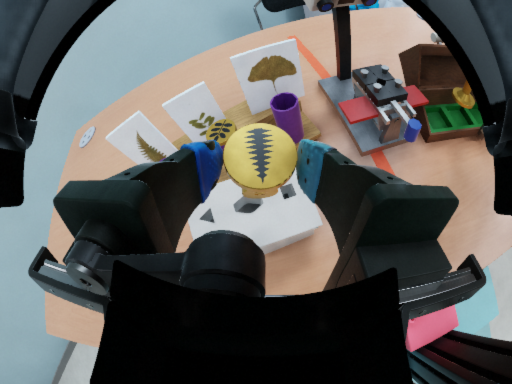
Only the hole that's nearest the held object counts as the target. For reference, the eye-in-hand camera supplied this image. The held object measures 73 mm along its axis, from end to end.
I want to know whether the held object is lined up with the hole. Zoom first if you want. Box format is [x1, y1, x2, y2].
[200, 130, 300, 230]
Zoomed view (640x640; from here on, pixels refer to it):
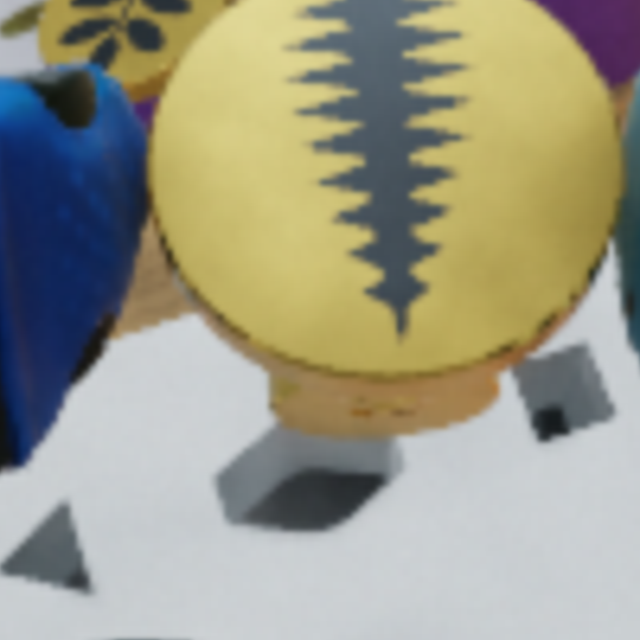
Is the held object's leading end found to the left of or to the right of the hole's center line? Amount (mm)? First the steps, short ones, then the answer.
Leading end at x=382, y=409, hole at x=309, y=472
Gap along the axis ≈ 34.2 mm
Pushed straight in, it lands at x=379, y=475
Its miss has a component of 69.6 px to the right
Scale that way ≈ 6.52 px/mm
Offset = 69.6 / 6.52 = 10.7 mm
Final answer: right, 10.7 mm
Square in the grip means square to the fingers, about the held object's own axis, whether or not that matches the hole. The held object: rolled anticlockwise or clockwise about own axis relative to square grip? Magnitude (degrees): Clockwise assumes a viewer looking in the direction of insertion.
anticlockwise, 5°
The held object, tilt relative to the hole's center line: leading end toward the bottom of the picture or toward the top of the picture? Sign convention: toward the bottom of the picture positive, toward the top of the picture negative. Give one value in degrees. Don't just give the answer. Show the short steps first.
Leading end at x=382, y=409
50 mm back along its center line: x=384, y=258
If it were straight, that would be at x=391, y=259
The difference has a component of 0.3 px toward the top of the picture
At about 9.45 px/mm, that's 0.3 / 9.45 = 0.0 mm
Its back end leans asin(0.0 / 50) = 0° that way
Final answer: 0
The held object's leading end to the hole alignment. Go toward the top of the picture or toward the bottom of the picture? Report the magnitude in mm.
up, 0.4 mm
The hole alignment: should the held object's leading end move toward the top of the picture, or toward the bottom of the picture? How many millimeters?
up, 0.4 mm
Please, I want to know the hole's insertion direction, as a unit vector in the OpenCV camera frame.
[0.00, 0.30, 0.95]
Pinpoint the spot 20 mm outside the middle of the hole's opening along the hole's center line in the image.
x=304, y=436
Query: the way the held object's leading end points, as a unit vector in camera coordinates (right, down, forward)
[0.01, 0.30, 0.95]
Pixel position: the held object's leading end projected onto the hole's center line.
x=300, y=406
